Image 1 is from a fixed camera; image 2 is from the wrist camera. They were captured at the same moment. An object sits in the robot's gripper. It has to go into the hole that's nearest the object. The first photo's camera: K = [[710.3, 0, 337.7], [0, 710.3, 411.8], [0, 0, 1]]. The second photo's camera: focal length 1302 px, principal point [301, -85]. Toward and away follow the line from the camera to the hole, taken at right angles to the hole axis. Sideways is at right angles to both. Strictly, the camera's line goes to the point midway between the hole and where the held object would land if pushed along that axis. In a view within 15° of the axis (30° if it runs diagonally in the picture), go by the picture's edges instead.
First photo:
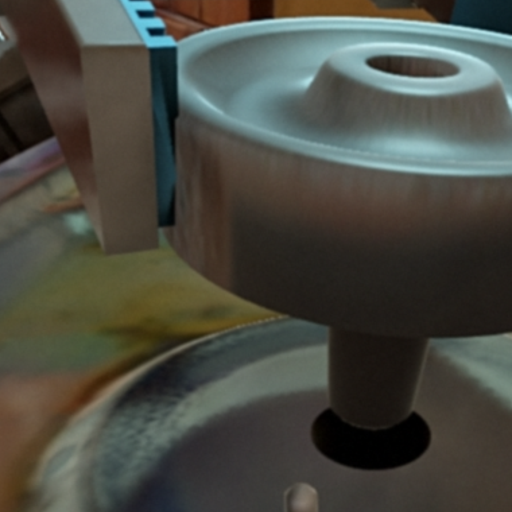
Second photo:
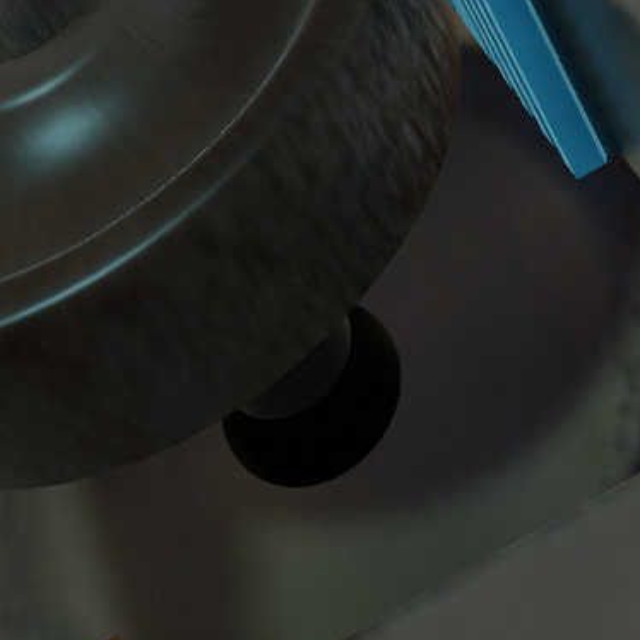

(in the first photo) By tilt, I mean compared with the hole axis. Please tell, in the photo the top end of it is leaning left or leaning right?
right
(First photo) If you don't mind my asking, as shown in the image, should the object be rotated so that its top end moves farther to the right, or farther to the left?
Its top end should move 4° farther to the left.
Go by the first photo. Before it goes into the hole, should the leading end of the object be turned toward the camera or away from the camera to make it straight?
toward
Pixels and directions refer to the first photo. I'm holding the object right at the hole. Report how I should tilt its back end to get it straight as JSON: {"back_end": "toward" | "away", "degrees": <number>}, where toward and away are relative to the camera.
{"back_end": "away", "degrees": 5}
